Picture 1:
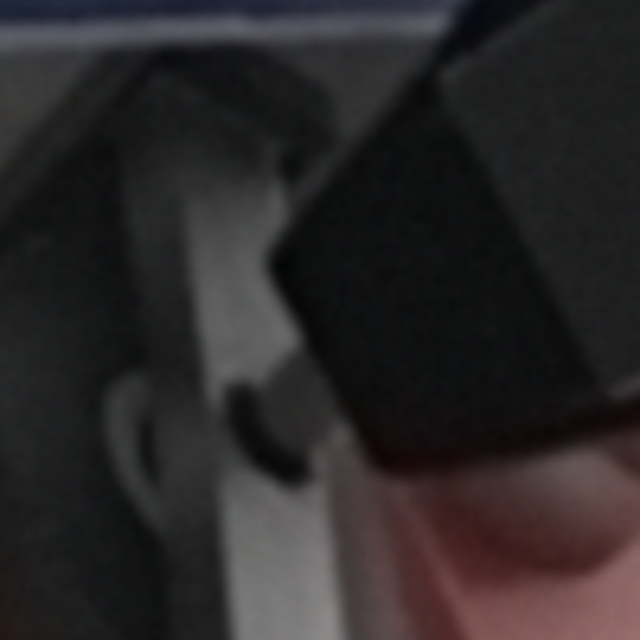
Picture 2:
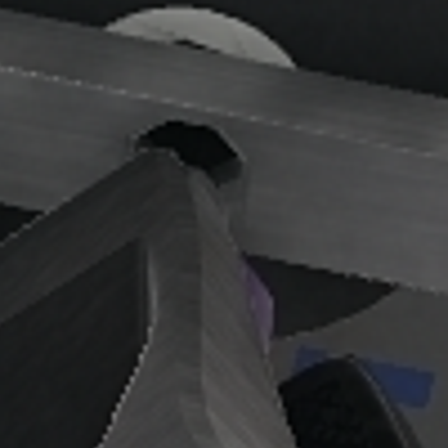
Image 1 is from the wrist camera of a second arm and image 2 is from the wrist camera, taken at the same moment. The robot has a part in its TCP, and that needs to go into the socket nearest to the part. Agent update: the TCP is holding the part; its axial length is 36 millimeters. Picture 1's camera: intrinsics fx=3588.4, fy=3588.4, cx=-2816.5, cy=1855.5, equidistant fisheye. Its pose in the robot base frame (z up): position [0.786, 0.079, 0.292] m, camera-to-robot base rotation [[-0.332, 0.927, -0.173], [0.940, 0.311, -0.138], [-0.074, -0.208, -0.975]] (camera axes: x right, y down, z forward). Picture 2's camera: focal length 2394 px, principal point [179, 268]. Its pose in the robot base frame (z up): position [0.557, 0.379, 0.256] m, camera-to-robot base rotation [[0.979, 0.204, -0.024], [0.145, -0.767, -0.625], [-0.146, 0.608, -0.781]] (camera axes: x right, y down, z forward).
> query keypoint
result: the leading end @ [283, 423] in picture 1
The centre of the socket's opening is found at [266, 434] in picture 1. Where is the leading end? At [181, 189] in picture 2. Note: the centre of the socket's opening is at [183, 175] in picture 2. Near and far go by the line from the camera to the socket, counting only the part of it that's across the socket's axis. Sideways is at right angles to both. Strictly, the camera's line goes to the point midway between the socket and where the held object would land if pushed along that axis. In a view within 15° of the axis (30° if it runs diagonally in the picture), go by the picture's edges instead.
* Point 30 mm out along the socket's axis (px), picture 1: [462, 252]
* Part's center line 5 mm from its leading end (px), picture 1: [313, 395]
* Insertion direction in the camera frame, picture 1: [0.07, 0.21, 0.98]
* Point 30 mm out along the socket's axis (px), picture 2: [124, 409]
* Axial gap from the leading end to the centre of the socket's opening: 2 mm
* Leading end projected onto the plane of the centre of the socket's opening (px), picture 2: [185, 173]
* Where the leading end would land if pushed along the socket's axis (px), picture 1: [268, 436]
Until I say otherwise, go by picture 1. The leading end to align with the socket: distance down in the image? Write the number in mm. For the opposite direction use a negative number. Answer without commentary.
0
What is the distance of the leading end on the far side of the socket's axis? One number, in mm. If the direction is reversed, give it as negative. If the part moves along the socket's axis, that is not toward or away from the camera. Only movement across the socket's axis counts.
0
